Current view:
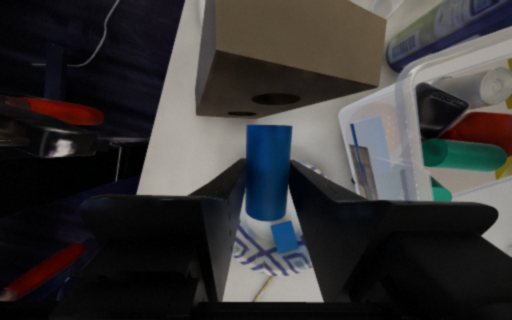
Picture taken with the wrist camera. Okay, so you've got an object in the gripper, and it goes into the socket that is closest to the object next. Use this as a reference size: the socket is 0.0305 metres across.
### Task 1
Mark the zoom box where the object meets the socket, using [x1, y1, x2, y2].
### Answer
[170, 40, 380, 250]
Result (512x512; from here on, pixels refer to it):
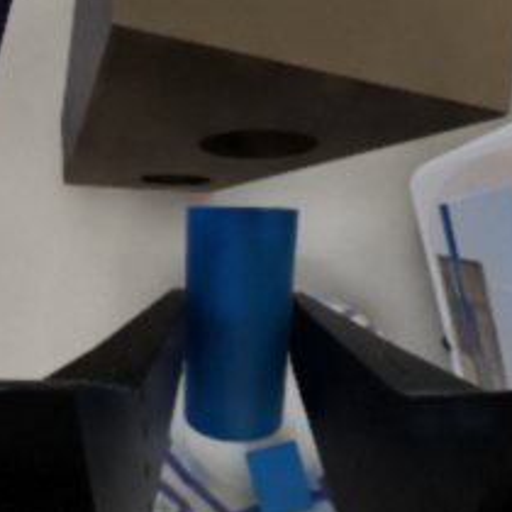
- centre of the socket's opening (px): (257, 146)
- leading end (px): (242, 207)
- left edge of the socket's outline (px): (198, 147)
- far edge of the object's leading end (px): (242, 208)
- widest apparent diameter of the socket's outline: 121 px
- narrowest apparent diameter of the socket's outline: 29 px
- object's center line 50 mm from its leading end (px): (234, 383)
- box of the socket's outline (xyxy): [197, 129, 318, 158]
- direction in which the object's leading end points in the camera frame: [0.03, -0.98, -0.21]
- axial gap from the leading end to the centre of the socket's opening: 15 mm
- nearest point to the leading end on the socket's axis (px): (255, 207)
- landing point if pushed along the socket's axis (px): (243, 146)
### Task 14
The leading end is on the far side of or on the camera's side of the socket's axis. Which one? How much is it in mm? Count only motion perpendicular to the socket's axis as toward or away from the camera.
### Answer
Hard to tell from this view: somewhere between 4 mm to the camera's side and 7 mm to the far side. I'd look again from closer, or from another side.
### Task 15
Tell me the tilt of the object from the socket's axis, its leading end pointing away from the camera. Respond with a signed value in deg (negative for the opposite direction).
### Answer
-4
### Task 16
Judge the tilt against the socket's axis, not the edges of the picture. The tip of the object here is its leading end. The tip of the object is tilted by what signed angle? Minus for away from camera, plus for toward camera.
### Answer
+4°
